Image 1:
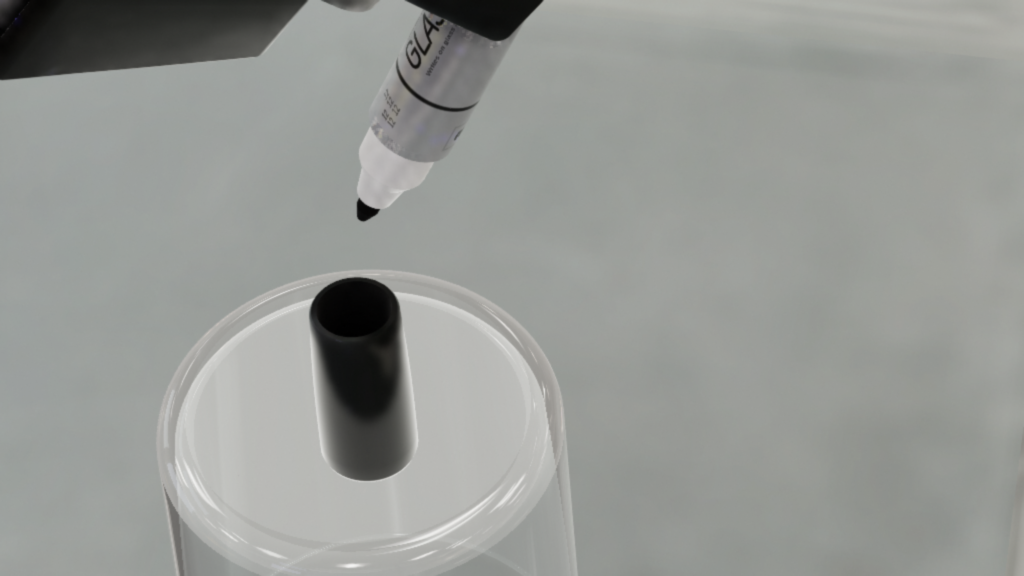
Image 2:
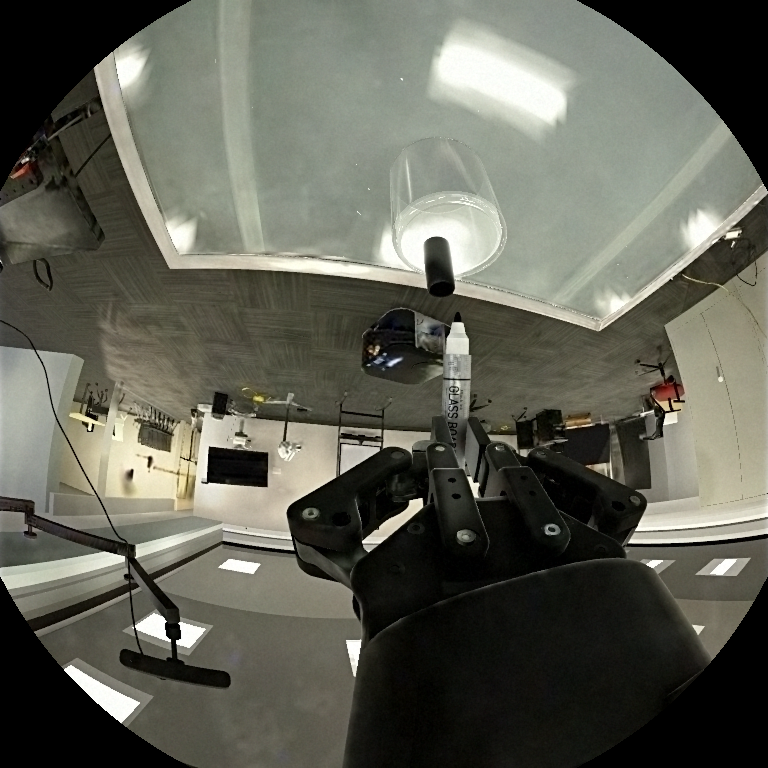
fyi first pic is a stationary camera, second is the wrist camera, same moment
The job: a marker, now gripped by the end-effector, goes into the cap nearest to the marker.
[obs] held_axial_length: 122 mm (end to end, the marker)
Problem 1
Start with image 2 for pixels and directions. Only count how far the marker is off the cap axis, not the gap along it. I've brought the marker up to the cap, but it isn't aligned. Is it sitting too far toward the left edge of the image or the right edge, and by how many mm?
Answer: The right edge, 8 mm
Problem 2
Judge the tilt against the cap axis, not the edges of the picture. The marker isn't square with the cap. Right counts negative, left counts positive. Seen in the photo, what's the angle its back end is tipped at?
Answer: 6.0°
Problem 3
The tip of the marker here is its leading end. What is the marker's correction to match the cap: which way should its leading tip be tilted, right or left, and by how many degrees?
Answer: Left, 6.0 degrees
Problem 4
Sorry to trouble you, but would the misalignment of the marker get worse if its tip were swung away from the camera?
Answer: No
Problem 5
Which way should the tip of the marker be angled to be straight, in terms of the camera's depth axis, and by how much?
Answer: Away from the camera, 24.3°
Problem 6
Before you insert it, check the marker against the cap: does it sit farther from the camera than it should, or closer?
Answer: Farther
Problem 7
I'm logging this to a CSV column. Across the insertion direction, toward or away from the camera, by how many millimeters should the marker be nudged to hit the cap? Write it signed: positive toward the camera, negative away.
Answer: 4
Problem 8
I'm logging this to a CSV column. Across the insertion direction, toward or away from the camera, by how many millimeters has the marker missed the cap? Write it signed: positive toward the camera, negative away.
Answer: -4
